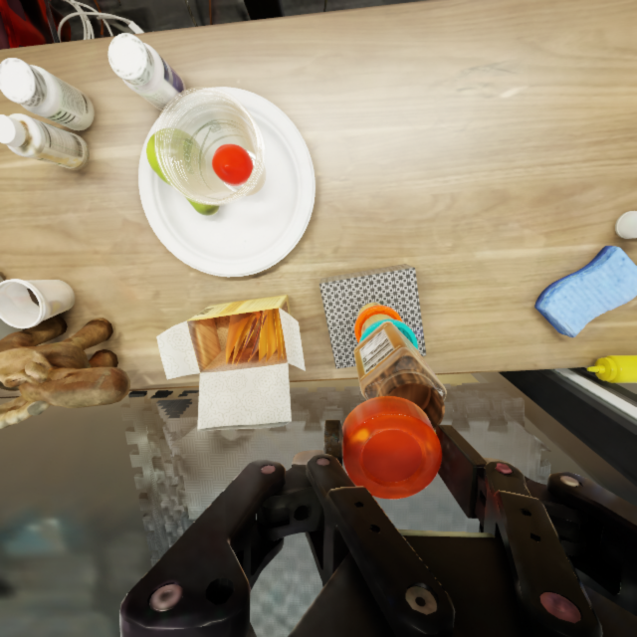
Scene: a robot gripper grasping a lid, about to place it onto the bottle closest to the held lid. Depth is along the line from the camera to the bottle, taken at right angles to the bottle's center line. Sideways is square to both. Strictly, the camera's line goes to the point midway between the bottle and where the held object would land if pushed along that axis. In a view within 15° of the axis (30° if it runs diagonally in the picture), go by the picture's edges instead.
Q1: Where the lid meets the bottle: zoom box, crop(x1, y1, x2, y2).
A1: crop(300, 290, 540, 530)
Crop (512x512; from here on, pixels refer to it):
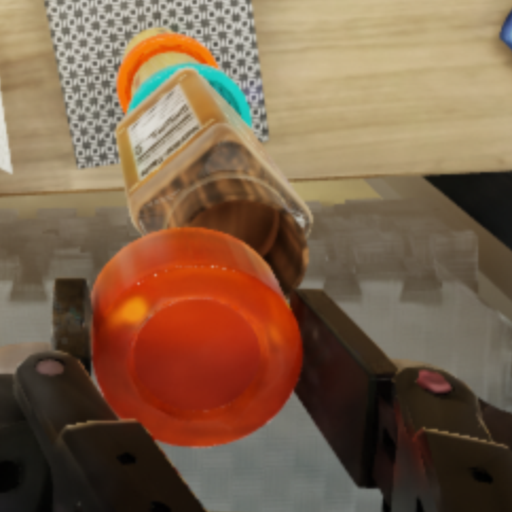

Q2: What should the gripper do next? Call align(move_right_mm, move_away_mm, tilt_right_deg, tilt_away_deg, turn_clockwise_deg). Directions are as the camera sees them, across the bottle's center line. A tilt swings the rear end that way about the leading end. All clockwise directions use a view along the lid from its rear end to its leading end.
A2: align(17.3, 10.9, -1, 0, 0)
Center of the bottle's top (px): [238, 258]
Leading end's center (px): [185, 316]
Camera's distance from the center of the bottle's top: 20.9 cm
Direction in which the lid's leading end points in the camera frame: [0.02, -0.23, 0.97]
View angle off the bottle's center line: 31°
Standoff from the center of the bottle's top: 34.1 mm
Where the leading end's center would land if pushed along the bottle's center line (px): [165, 243]
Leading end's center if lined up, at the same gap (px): [273, 334]
